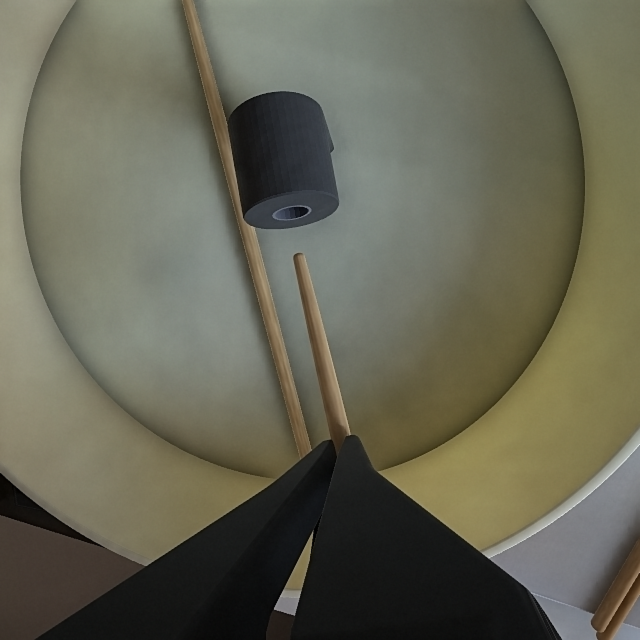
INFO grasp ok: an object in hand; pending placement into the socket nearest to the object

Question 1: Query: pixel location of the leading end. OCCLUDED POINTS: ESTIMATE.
(297, 253)

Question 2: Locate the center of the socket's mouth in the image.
(292, 213)

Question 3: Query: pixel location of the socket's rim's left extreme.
(275, 216)

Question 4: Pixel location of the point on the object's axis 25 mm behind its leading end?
(316, 332)

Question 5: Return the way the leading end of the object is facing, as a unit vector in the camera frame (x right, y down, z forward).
[-0.23, -0.97, 0.09]

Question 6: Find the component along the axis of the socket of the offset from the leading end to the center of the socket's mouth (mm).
12.5

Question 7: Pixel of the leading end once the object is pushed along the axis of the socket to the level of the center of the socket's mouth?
(290, 213)

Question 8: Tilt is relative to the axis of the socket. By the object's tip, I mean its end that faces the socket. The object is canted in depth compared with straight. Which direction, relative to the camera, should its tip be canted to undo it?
Toward the camera

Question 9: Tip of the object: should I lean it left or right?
Right.

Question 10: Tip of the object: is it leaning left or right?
Left.
